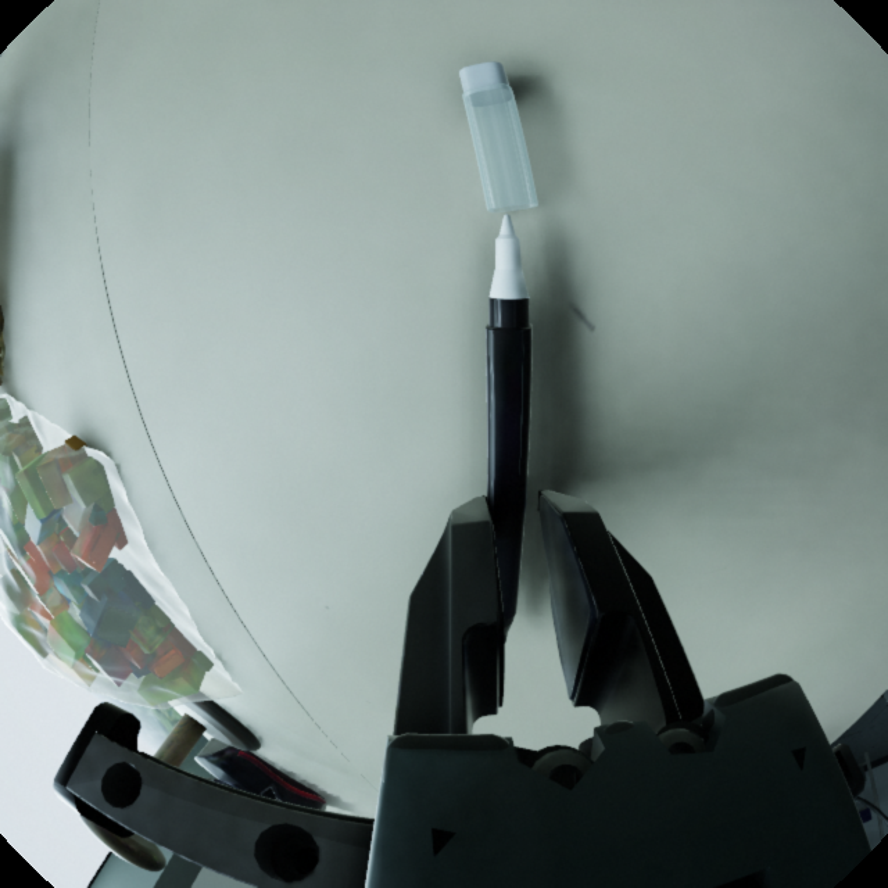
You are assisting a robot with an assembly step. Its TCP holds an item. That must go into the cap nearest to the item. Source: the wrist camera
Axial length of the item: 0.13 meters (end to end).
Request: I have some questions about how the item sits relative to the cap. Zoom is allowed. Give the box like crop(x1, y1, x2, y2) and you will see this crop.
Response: crop(400, 170, 580, 350)
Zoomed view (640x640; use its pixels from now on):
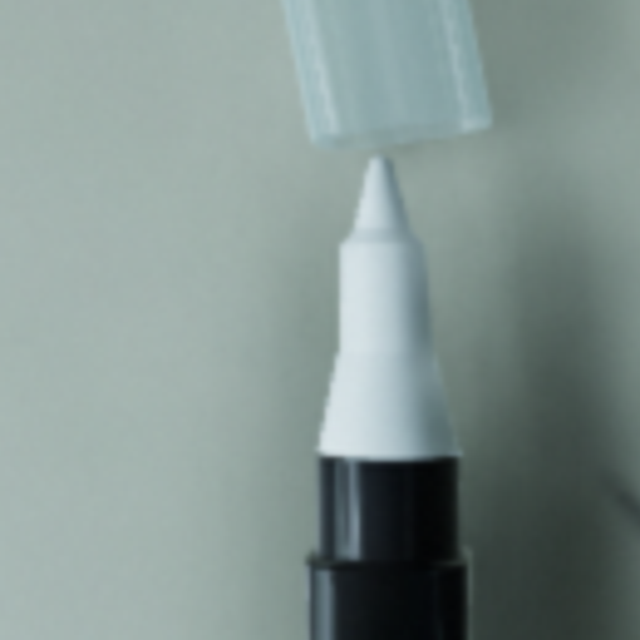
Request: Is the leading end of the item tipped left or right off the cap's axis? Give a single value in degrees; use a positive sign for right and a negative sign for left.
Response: 8.1
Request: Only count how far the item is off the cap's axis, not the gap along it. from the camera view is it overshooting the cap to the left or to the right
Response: to the left
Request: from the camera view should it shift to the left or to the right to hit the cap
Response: to the right
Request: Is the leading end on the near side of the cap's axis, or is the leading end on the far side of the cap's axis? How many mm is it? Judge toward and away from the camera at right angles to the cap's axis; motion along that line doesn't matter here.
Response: Unclear from this view: probably between 11.0 mm to the near side and 1.0 mm to the far side. A closer look or another angle would help.
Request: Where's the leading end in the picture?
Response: (380, 153)
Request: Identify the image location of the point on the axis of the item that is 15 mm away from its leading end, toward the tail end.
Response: (388, 410)
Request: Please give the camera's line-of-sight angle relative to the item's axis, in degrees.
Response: 83.9
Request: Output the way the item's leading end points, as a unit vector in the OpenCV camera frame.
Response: [-0.05, -0.90, -0.44]
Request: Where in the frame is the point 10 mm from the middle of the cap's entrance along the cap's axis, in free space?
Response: (433, 296)
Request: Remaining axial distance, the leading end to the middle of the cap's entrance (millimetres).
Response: 1.4 mm
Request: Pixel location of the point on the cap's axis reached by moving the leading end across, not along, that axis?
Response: (408, 155)
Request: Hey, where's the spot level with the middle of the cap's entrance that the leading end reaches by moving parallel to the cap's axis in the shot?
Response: (376, 130)
